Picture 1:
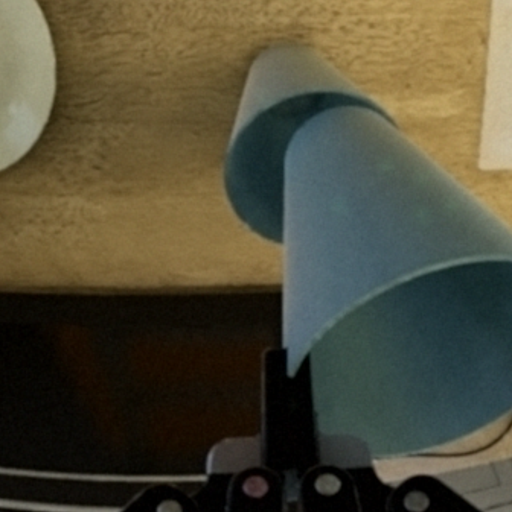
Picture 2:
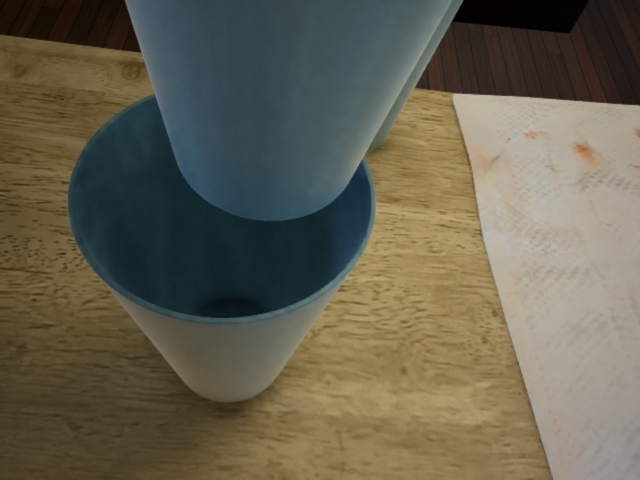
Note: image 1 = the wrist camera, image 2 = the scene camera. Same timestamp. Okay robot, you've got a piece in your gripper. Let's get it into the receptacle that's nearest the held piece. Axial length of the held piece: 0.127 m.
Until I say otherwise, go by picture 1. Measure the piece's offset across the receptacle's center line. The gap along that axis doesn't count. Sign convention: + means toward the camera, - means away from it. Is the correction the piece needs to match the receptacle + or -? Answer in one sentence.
The correction is -.
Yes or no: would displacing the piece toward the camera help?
No
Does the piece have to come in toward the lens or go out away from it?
out
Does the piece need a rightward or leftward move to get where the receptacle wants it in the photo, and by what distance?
Leftward, 13 mm
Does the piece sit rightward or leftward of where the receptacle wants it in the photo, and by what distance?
Rightward, 13 mm
